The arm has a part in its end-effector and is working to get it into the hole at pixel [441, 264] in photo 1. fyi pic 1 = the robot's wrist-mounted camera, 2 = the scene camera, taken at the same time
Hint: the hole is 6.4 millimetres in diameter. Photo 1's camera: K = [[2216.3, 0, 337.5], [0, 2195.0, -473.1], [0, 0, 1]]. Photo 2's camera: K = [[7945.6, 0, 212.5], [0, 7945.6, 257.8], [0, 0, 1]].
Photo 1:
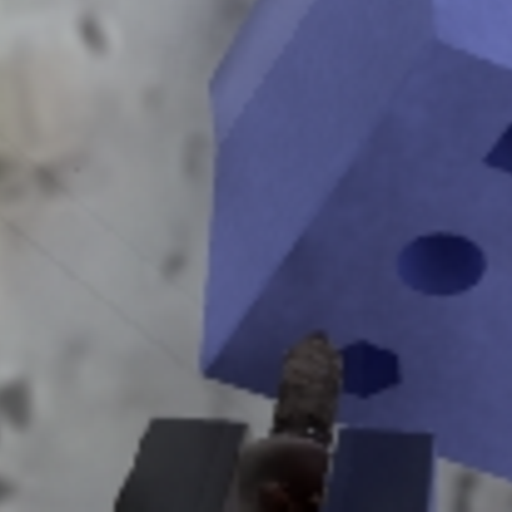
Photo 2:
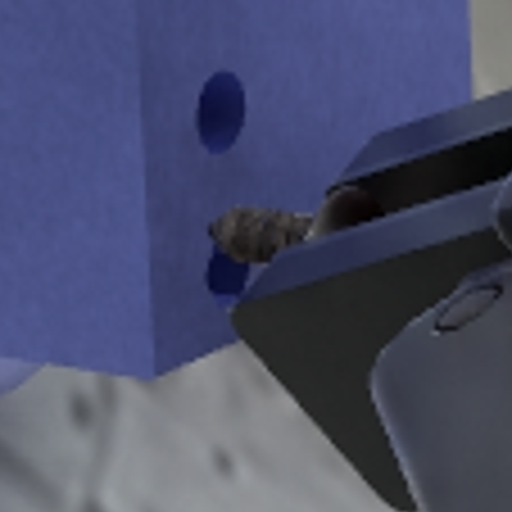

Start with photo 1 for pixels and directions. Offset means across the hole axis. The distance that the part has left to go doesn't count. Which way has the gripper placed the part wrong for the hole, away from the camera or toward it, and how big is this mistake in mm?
Away from the camera, 3.7 mm.
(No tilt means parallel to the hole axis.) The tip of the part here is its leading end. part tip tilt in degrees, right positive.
6.2
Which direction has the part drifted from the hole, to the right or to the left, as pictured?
It has drifted to the left.
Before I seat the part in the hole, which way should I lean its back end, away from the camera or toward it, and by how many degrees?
Away from the camera, by 6.9 degrees.
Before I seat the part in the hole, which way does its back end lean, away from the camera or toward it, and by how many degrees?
Toward the camera, by 6.9 degrees.
